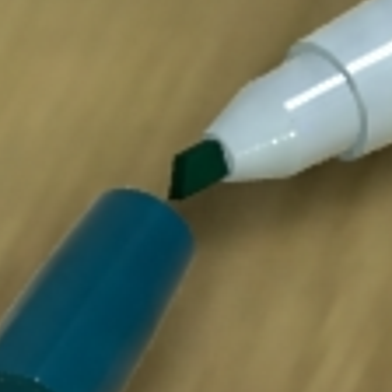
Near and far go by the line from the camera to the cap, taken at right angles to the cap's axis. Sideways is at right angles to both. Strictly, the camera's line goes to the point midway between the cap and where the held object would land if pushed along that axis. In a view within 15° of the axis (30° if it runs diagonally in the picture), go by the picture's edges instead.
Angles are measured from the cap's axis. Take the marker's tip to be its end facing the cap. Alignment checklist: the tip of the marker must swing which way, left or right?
right
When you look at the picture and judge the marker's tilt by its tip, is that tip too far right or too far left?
The tip is too far left.
